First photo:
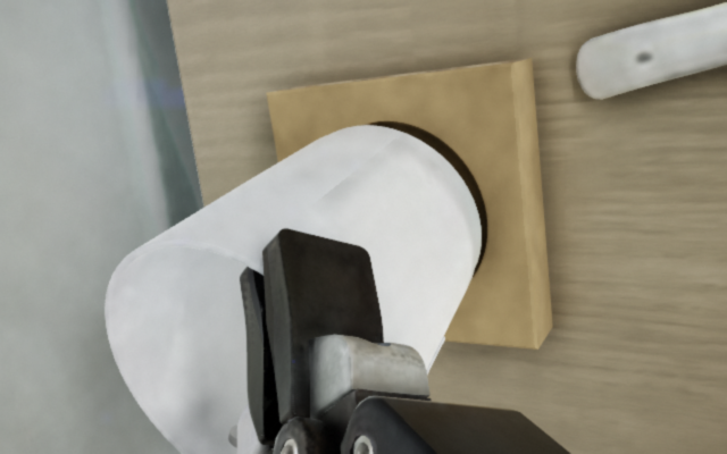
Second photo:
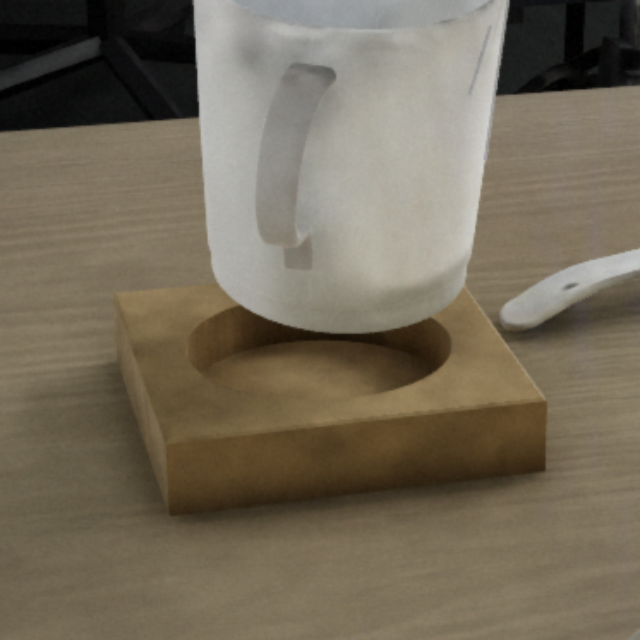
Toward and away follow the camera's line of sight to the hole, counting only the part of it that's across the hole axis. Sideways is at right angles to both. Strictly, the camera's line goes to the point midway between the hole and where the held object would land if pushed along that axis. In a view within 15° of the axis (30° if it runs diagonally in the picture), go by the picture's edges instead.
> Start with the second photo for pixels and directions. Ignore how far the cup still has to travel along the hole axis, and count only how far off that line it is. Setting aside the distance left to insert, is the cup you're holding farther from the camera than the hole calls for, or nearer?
Farther

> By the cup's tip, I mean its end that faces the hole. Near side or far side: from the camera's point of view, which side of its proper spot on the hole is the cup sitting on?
Far side

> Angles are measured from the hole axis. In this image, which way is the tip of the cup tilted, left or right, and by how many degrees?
Left, 3.0 degrees

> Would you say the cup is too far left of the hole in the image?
No

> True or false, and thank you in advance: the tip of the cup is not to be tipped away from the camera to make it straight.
True

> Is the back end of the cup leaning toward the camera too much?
Yes

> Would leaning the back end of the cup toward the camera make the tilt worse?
Yes
